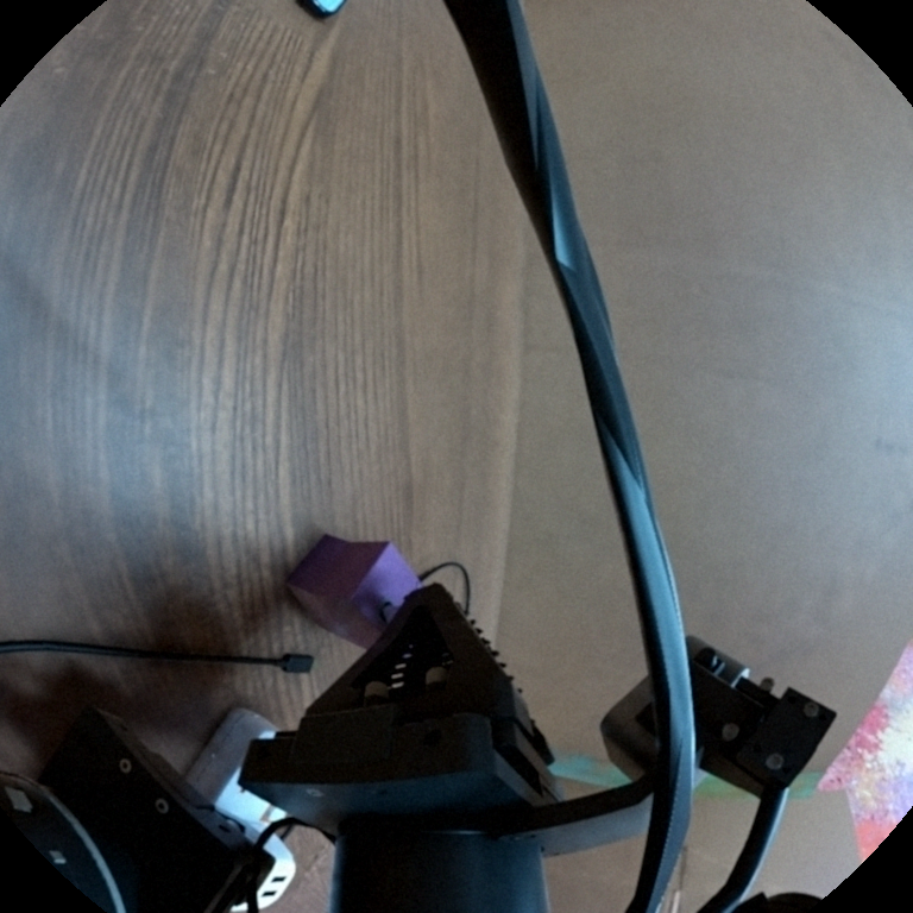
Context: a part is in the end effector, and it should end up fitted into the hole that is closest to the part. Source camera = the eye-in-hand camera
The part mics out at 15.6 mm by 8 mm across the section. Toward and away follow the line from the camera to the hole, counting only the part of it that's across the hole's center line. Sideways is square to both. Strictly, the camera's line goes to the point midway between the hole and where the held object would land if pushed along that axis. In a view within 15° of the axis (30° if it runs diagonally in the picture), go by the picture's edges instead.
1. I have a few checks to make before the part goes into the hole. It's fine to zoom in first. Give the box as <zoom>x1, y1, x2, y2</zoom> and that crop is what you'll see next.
<zoom>310, 560, 430, 680</zoom>
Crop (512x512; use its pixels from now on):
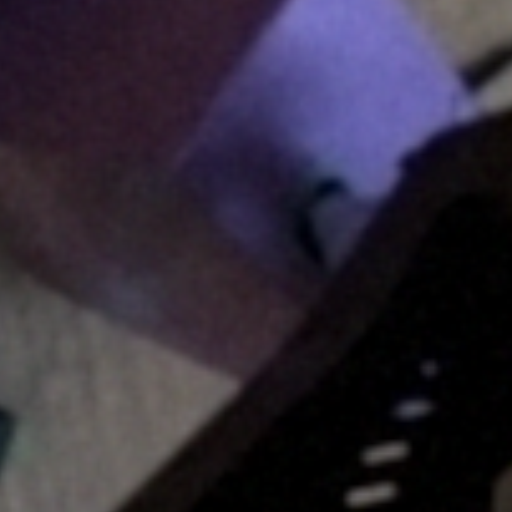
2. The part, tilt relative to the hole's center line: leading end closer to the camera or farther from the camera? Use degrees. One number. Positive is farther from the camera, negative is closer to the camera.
0
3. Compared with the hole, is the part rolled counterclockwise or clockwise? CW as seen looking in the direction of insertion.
Clockwise
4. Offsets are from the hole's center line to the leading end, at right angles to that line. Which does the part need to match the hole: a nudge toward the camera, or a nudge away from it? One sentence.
It needs a nudge away from the camera.
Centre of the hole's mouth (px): [350, 245]
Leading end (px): [338, 246]
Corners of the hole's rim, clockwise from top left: [330, 167], [407, 256], [369, 321], [288, 233]
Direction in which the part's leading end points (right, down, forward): [-0.82, 0.16, 0.55]
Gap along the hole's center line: 1 mm
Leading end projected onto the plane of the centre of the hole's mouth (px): [330, 245]
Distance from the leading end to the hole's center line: 3 mm
